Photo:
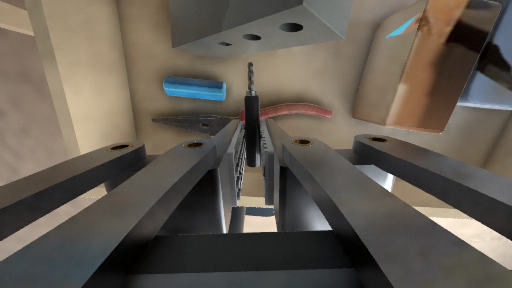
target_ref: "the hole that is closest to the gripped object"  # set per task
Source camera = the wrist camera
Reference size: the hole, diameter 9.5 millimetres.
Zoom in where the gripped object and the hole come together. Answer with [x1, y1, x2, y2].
[180, 20, 310, 150]
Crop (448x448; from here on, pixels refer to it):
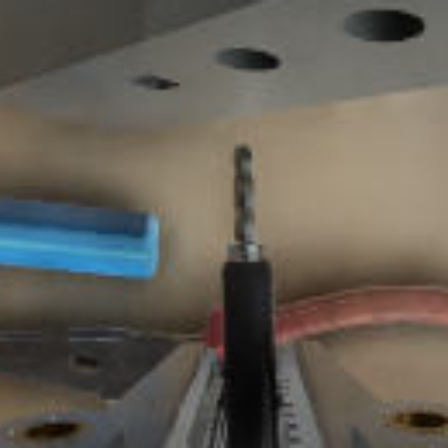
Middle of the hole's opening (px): [247, 60]
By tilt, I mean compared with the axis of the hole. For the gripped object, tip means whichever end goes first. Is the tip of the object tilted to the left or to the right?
The tip is tilted to the left.
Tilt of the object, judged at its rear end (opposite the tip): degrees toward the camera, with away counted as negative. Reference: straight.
-4°
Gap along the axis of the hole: 9.9 mm
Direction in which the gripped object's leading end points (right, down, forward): [-0.03, -0.93, -0.37]
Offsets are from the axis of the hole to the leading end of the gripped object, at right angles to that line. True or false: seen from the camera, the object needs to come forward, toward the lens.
True
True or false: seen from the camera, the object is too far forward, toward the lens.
False
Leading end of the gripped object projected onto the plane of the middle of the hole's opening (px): [246, 72]
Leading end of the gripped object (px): [242, 145]
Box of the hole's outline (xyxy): [213, 48, 280, 71]
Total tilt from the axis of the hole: 8°
